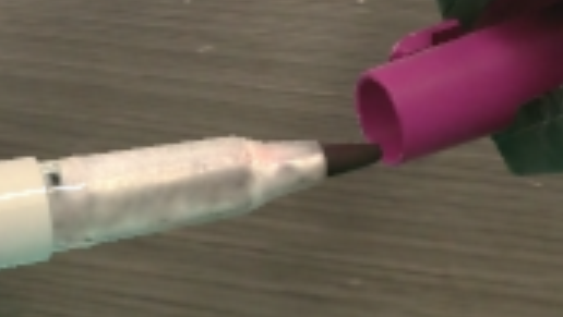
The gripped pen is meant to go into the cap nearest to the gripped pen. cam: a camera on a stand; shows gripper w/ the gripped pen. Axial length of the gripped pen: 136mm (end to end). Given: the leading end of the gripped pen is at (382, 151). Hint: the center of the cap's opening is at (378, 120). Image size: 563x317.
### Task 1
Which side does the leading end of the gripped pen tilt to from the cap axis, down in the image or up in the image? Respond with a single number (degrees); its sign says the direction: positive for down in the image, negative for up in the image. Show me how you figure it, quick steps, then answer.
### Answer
Leading end at (382, 151)
30 mm back along its center line: (106, 197)
If it were straight, that would be at (117, 246)
The difference has a component of 50.3 px up in the image
At about 10.26 px/mm, that's 50.3 / 10.26 = 4.9 mm
Its tail end leans asin(4.9 / 30) = 9° that way, so its leading end points down in the image
Answer: 9
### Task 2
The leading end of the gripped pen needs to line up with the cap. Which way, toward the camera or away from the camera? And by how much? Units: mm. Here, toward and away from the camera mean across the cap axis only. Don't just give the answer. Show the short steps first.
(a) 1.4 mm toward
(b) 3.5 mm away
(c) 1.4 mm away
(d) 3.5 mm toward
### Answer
Leading end at (382, 151), cap at (378, 120)
Gap along the axis ≈ 1.5 mm
Pushed straight in, it lands at (394, 147)
Its miss has a component of 5.6 px toward the camera
Scale that way ≈ 3.92 px/mm
Offset = 5.6 / 3.92 = 1.4 mm
Answer: c
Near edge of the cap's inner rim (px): (395, 113)
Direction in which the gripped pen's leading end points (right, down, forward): [0.93, -0.13, 0.34]
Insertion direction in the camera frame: [0.89, -0.29, 0.34]
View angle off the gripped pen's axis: 65 degrees
